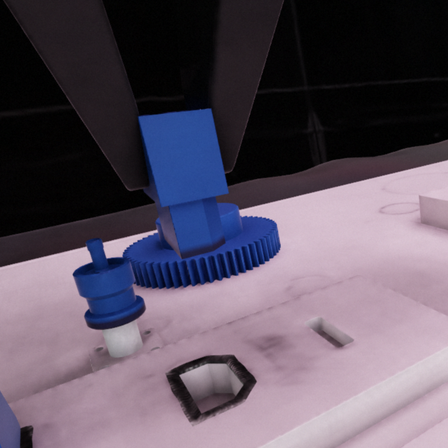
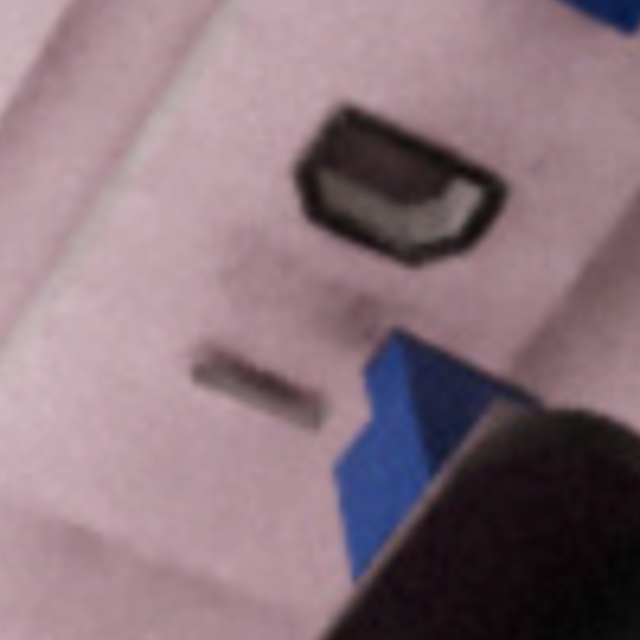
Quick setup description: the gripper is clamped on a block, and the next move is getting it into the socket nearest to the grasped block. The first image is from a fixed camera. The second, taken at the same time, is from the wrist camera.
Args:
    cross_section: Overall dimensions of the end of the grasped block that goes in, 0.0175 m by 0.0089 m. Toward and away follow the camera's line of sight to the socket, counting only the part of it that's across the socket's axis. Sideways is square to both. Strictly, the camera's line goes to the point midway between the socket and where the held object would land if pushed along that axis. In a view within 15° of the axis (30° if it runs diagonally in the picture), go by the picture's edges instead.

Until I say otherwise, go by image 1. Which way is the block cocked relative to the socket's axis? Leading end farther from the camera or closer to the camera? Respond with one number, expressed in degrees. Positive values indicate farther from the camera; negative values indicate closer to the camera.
0
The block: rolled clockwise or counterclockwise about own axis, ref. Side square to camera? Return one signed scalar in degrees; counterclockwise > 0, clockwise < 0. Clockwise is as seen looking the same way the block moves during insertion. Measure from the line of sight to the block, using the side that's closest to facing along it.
9
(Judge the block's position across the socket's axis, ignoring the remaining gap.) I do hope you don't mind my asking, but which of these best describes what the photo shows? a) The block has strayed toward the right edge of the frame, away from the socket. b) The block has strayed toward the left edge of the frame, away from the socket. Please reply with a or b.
a
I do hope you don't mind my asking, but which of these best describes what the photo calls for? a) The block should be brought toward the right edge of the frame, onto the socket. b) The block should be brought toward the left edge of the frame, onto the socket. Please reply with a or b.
b
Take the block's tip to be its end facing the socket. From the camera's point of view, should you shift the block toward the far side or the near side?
The near side
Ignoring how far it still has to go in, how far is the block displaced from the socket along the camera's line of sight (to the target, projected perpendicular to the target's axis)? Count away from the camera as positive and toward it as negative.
+4 mm
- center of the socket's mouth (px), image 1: x=211, y=381
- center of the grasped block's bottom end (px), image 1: x=195, y=242
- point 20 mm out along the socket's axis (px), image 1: x=189, y=295
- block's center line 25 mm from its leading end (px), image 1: x=165, y=114
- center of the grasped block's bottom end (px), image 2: x=443, y=396
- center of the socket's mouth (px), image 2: x=393, y=192
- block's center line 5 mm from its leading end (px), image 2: x=452, y=429
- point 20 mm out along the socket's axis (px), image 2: x=420, y=296
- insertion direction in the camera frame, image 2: [-0.14, -0.38, 0.91]
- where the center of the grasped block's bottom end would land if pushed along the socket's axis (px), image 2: x=402, y=236
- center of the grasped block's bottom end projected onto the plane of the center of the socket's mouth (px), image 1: x=225, y=366
